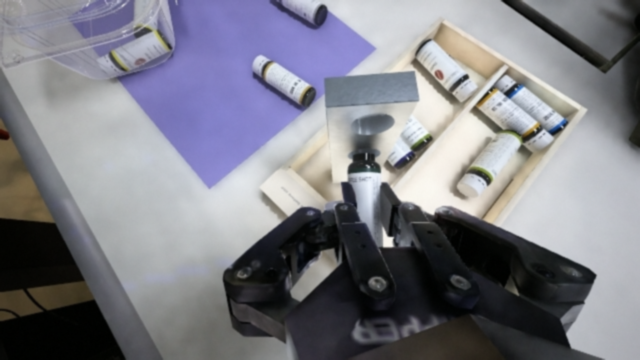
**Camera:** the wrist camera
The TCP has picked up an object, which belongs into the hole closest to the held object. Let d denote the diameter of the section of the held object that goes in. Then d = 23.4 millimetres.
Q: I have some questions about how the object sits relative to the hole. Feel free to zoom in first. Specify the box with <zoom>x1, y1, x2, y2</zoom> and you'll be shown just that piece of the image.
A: <zoom>310, 110, 440, 240</zoom>
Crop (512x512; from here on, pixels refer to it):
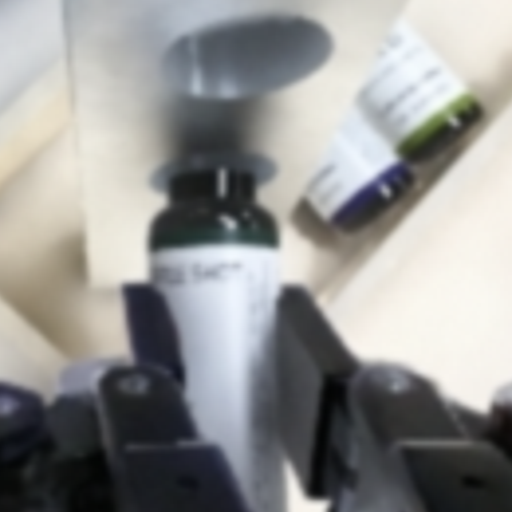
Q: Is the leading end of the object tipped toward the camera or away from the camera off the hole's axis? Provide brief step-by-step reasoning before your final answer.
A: If it were straight, the object would be seen about 69° from end-on
It's seen about 79° from end-on
Its tail end leans 79 - 69 = 10° away from the camera, so its leading end points toward the camera
Answer: toward
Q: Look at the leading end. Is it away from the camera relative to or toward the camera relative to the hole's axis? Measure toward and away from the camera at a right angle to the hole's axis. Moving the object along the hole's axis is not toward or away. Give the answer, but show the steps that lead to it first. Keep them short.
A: Leading end at (210, 179), hole at (212, 176)
Gap along the axis ≈ 1.7 mm
Pushed straight in, it lands at (210, 170)
Its miss has a component of 6.6 px toward the camera
Scale that way ≈ 1.95 px/mm
Offset = 6.6 / 1.95 = 3.4 mm
Answer: toward
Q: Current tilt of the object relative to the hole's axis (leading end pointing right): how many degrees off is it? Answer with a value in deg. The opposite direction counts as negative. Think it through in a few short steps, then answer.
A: Leading end at (210, 179)
30 mm back along its center line: (214, 342)
If it were straight, that would be at (224, 339)
The difference has a component of 10.3 px left
At about 5.73 px/mm, that's 10.3 / 5.73 = 1.8 mm
Its tail end leans asin(1.8 / 30) = 3° that way, so its leading end points right
Answer: 3
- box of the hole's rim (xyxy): [148, 151, 278, 199]
